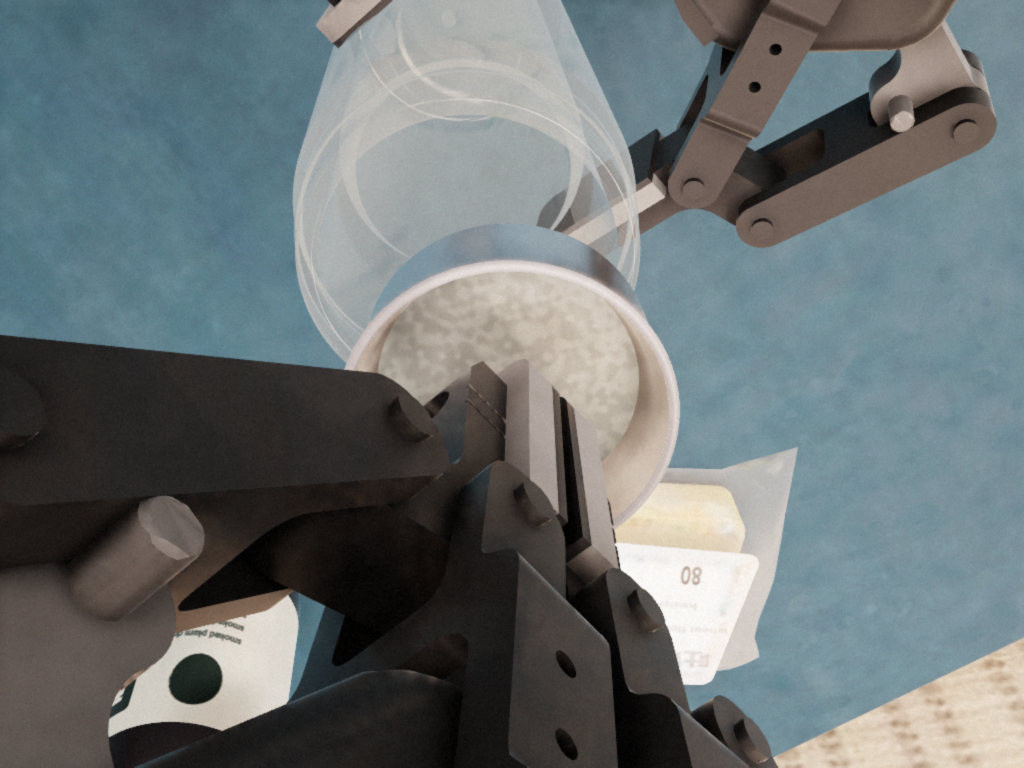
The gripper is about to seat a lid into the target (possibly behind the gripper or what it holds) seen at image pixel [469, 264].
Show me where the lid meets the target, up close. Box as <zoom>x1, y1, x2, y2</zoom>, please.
<zoom>260, 0, 880, 620</zoom>
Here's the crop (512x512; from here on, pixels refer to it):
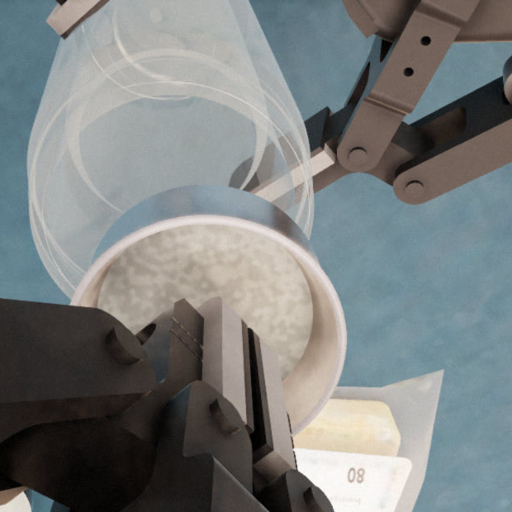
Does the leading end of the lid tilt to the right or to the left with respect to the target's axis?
Right
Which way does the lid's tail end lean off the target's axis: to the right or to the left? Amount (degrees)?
3.0° left
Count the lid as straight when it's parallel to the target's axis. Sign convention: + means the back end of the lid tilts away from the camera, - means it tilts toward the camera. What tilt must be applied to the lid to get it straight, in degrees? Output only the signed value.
+4.2
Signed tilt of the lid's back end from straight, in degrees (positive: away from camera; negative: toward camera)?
-4.2°
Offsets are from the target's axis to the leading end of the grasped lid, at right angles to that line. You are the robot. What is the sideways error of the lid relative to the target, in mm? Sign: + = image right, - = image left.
+4.9 mm
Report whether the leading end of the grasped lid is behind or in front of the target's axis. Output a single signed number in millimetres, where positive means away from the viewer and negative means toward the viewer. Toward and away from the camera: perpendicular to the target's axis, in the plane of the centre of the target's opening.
8.6
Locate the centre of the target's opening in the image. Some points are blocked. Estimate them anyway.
(172,218)
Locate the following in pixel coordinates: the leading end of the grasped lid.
(204,297)
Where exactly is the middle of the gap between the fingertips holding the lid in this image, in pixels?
(202,373)
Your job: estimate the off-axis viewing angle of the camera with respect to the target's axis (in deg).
24.4
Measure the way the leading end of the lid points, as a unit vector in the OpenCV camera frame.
[-0.01, -0.45, 0.89]
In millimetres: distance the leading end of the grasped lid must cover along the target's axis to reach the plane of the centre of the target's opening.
20.6 mm
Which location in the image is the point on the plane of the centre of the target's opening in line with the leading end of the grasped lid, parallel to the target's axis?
(198,251)
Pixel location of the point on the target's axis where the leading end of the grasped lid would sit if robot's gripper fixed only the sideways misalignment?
(176,262)
